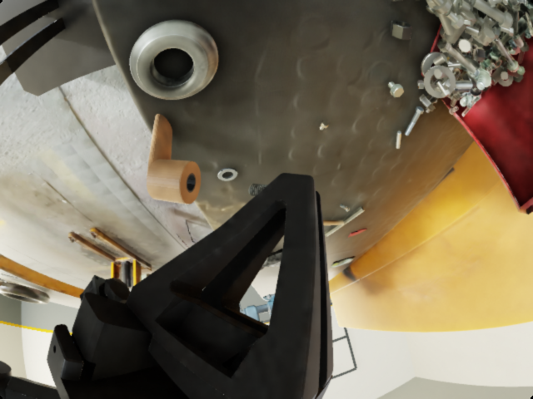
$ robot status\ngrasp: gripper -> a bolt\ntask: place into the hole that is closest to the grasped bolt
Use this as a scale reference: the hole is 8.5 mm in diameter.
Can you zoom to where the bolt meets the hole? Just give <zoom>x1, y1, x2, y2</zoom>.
<zoom>150, 120, 280, 250</zoom>
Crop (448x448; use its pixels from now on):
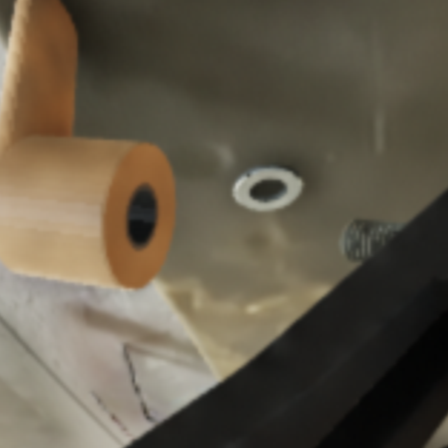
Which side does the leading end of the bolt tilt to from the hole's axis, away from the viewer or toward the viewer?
away
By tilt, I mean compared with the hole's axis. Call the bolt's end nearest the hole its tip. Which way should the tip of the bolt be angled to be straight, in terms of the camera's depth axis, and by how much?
Toward the camera, 22°
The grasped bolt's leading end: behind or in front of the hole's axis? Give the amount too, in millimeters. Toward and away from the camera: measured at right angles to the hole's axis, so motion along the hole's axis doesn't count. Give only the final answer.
in front, 3.4 mm
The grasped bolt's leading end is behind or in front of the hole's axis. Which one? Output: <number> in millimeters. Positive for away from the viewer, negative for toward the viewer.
-3.4
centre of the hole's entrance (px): [142, 216]
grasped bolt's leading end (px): [350, 240]
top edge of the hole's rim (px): [145, 188]
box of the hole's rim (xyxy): [128, 188, 155, 244]
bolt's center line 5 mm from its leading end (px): [381, 243]
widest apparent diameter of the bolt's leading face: 44 px
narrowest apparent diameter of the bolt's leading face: 26 px
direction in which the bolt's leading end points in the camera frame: [-0.85, -0.10, 0.52]
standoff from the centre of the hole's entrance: 33.6 mm
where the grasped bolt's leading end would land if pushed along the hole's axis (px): [131, 216]
